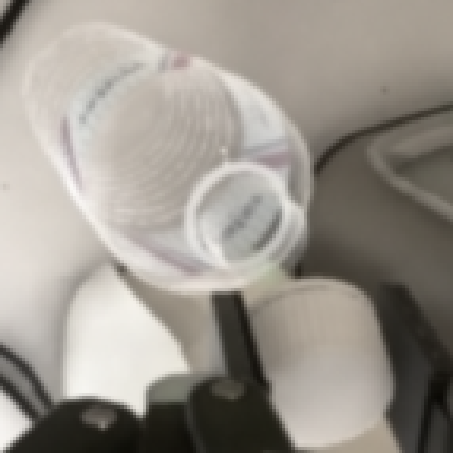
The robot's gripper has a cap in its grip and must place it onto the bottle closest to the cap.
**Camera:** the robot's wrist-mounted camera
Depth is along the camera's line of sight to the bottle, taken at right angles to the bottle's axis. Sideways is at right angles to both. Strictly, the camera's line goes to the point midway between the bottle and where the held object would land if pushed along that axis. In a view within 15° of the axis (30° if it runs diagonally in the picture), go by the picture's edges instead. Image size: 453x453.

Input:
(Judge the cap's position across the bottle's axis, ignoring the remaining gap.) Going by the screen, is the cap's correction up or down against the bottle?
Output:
The correction is up on the screen.

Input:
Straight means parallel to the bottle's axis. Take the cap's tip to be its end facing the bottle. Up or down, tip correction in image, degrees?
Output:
Down 23°

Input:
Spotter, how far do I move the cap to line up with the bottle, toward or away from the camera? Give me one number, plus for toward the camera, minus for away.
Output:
-3.6 mm

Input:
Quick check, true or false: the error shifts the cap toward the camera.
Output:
True
